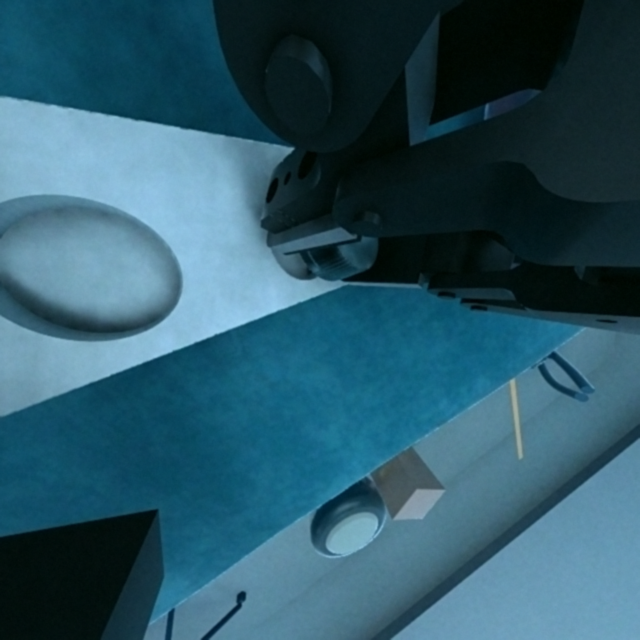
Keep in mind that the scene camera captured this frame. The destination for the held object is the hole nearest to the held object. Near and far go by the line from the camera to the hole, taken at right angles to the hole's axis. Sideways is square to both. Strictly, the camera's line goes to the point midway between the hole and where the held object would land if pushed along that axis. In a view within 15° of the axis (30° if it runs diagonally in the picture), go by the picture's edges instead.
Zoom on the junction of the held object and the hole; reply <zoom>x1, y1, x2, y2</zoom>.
<zoom>220, 150, 400, 330</zoom>
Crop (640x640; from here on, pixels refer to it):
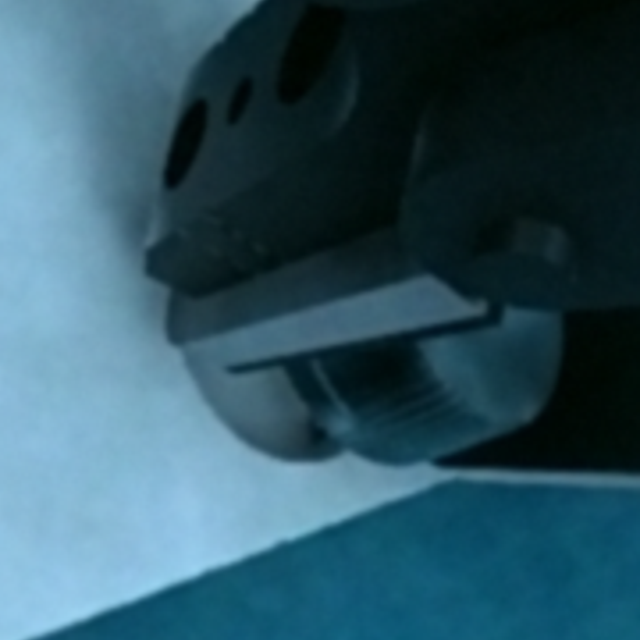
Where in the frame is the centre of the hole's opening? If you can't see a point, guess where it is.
[302, 322]
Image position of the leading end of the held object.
[373, 332]
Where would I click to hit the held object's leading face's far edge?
[448, 315]
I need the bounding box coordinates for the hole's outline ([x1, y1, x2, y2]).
[172, 163, 403, 463]
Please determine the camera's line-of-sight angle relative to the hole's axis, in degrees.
36.8°
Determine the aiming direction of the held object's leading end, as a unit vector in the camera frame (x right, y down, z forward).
[-0.69, 0.09, 0.72]
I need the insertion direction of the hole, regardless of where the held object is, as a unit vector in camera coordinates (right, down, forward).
[-0.64, -0.16, 0.76]
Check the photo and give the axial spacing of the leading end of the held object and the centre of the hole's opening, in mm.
6.3 mm
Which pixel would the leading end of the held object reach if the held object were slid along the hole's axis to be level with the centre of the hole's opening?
[339, 340]
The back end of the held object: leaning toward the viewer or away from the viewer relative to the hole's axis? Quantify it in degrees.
Away, 9.1°
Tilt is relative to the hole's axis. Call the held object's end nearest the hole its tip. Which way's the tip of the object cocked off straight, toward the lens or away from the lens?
Toward
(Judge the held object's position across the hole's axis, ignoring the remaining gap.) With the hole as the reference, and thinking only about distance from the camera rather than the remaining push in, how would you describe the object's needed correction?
Closer to the camera
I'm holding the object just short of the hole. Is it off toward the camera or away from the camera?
It's off away from the camera.
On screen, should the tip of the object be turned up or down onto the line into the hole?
up
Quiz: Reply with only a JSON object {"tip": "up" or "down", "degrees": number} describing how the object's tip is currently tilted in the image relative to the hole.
{"tip": "down", "degrees": 11.2}
